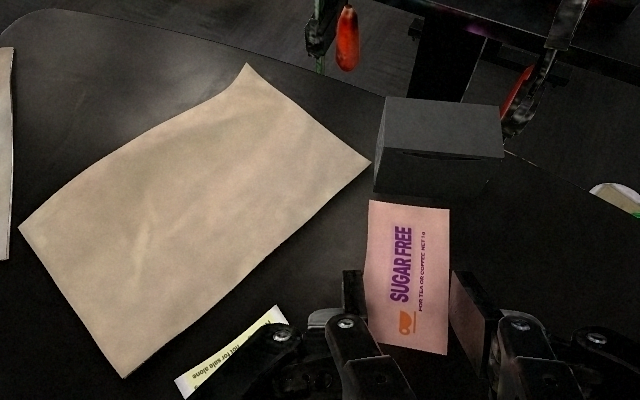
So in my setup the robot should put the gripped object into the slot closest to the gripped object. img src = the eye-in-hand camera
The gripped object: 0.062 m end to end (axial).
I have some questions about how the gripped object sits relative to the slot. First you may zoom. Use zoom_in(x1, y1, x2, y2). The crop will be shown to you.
zoom_in(250, 110, 540, 400)
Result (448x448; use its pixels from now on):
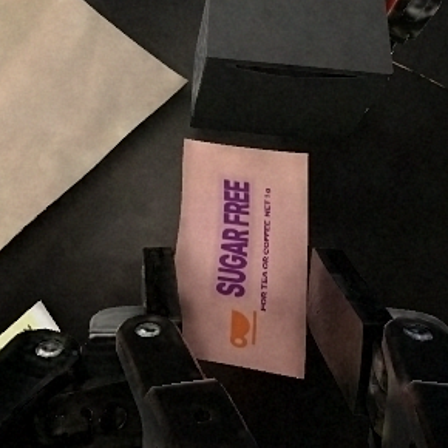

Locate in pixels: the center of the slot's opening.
(294, 73)

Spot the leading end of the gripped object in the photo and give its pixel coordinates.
(245, 146)

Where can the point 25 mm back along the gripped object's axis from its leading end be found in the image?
(241, 228)

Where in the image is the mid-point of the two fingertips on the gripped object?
(236, 281)

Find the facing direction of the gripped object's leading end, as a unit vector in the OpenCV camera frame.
[0.13, -0.88, 0.45]

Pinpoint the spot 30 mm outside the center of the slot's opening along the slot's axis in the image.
(297, 160)

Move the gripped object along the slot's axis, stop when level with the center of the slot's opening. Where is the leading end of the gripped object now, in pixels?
(246, 69)

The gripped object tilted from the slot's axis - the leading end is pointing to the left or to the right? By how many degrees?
2° right

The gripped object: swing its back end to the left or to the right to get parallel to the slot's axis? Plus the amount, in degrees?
2° right

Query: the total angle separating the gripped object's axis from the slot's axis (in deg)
2
